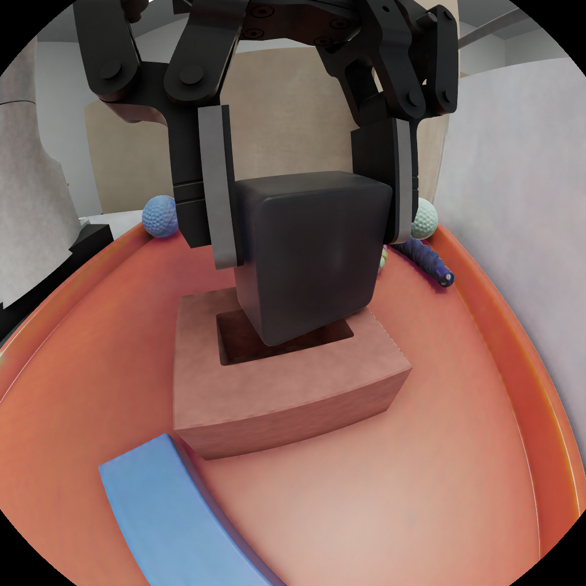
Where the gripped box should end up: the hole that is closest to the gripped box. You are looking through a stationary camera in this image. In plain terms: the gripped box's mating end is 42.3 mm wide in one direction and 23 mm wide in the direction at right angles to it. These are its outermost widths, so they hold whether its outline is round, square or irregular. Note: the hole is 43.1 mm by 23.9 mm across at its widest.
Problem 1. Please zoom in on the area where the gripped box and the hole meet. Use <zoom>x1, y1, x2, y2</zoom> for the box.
<zoom>180, 160, 470, 450</zoom>
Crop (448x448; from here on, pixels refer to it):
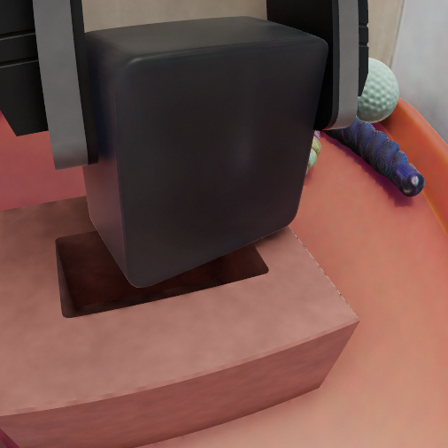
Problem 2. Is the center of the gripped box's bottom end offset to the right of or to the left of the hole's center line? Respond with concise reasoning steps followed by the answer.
Lower end at (195,226), hole at (157,256)
Gap along the axis ≈ 2.5 mm
Pushed straight in, it lands at (194,234)
Its miss has a component of 37.7 px to the right
Scale that way ≈ 4.53 px/mm
Offset = 37.7 / 4.53 = 8.3 mm
Answer: Right
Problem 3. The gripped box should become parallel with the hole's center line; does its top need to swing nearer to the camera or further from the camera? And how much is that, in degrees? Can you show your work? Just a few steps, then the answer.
If it were straight, the gripped box would be seen about 50° from end-on
It's seen about 49° from end-on
Its top leans 50 - 49 = 1° nearer to the camera, so its lower end points further from the camera
Answer: 1° further
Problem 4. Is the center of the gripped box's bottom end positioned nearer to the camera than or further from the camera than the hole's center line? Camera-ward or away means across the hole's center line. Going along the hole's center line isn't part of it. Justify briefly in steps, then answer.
Lower end at (195,226), hole at (157,256)
Gap along the axis ≈ 2.5 mm
Pushed straight in, it lands at (194,234)
Its miss has a component of 21.8 px further from the camera
Scale that way ≈ 3.08 px/mm
Offset = 21.8 / 3.08 = 7.1 mm
Answer: Further
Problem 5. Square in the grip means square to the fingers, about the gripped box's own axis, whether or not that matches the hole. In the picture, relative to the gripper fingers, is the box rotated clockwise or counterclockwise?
It's rotated counterclockwise.
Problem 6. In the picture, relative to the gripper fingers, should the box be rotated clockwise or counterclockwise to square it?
It should be rotated clockwise.
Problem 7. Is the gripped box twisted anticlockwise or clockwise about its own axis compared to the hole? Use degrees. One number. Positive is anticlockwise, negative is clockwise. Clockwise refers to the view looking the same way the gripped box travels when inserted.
13
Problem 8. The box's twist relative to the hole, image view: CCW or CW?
CCW
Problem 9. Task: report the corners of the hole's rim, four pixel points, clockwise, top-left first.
(54,238), (227,206), (271,272), (62,319)
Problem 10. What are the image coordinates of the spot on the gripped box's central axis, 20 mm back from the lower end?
(200,147)
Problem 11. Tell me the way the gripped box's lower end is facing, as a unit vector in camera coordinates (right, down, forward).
[-0.02, 0.79, 0.61]
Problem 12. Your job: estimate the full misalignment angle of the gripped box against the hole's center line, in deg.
1
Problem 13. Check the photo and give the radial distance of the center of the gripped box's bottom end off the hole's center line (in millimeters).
10.9
